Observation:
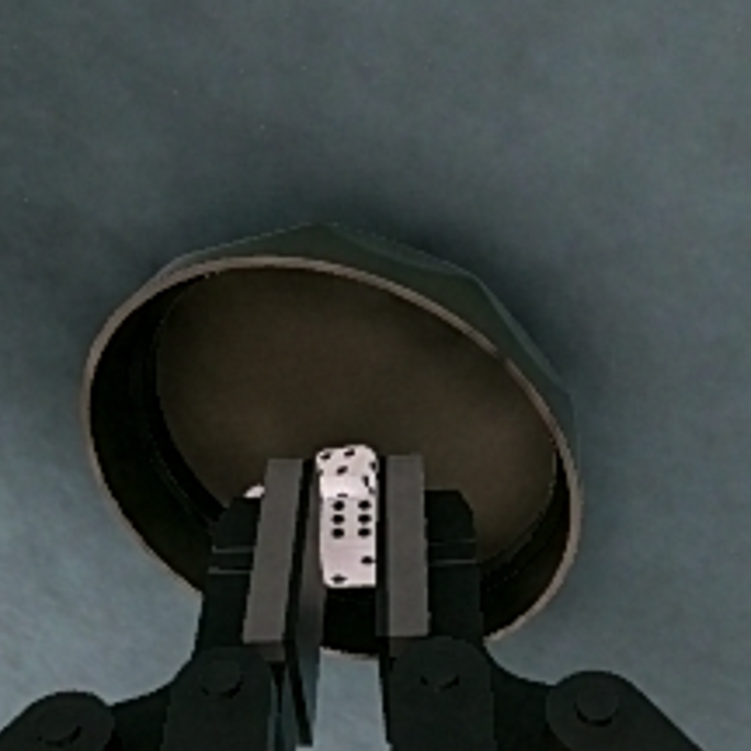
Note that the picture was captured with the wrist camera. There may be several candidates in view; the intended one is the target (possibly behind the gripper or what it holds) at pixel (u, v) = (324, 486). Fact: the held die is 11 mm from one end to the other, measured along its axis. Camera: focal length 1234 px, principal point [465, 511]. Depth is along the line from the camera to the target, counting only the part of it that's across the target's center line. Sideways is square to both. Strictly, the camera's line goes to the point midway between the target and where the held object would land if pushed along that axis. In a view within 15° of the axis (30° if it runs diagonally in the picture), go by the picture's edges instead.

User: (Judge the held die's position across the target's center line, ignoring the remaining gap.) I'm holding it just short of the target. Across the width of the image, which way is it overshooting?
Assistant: To the right.
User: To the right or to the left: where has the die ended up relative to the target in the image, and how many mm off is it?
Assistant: To the right, 6.0 mm
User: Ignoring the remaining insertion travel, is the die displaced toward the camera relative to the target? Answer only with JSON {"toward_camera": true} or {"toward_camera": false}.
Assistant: {"toward_camera": true}
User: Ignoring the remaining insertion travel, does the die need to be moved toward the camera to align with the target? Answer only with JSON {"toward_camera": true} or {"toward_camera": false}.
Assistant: {"toward_camera": false}
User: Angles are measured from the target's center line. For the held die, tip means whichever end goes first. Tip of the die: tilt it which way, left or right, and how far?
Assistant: 18° to the right
